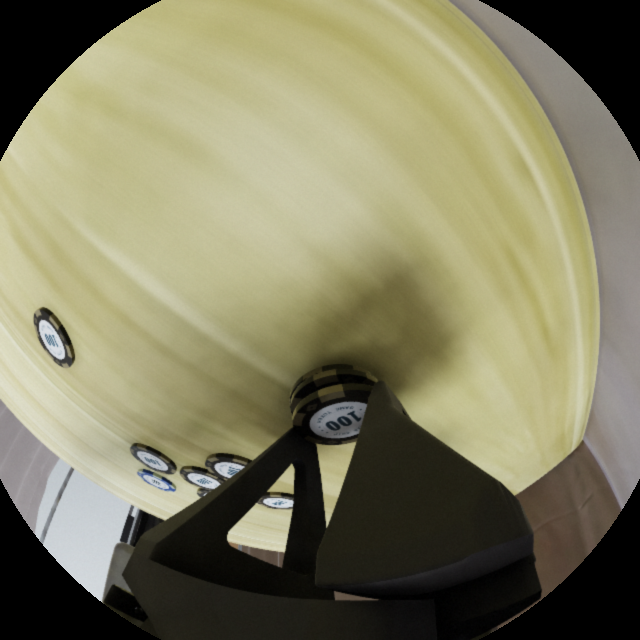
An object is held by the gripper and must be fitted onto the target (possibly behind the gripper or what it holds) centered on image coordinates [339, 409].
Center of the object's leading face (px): x=342, y=415
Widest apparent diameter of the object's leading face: 98 px
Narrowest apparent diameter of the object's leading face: 54 px
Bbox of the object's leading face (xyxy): [292, 383, 389, 439]
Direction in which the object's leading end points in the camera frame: [-0.09, -0.54, 0.83]
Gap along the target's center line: 3.0 mm
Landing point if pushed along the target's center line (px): x=341, y=410

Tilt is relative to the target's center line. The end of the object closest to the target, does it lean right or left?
It leans left.

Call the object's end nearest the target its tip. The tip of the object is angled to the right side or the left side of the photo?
It is angled to the left side.

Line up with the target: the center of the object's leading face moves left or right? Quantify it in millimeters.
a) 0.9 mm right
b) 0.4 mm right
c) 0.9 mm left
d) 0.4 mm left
c

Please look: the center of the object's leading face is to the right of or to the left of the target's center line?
Right

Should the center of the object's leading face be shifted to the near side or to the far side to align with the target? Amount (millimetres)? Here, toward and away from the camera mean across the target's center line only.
Near side, 0.5 mm

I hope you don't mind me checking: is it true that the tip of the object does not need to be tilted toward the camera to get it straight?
Yes
